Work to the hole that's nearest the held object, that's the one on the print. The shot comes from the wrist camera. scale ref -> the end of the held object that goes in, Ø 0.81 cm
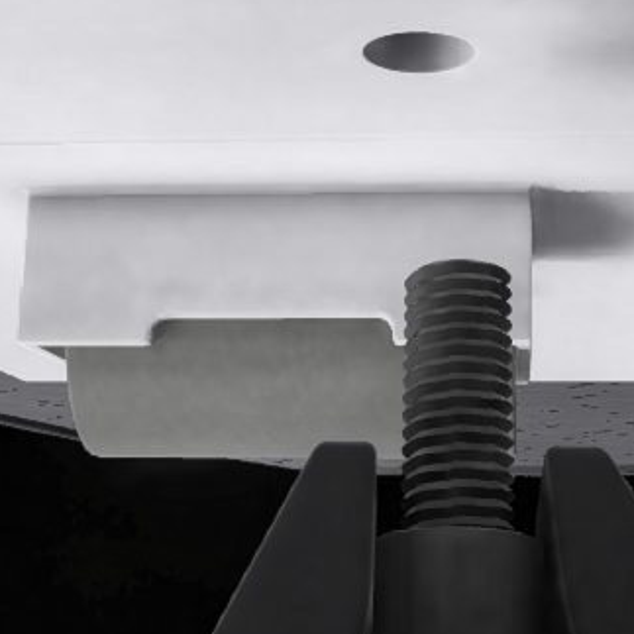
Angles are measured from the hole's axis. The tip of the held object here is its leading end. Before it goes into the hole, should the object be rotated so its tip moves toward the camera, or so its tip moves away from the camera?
It should be rotated so its tip moves toward the camera.
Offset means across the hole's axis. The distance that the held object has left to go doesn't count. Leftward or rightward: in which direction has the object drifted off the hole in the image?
Rightward
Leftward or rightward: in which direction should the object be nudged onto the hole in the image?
Leftward
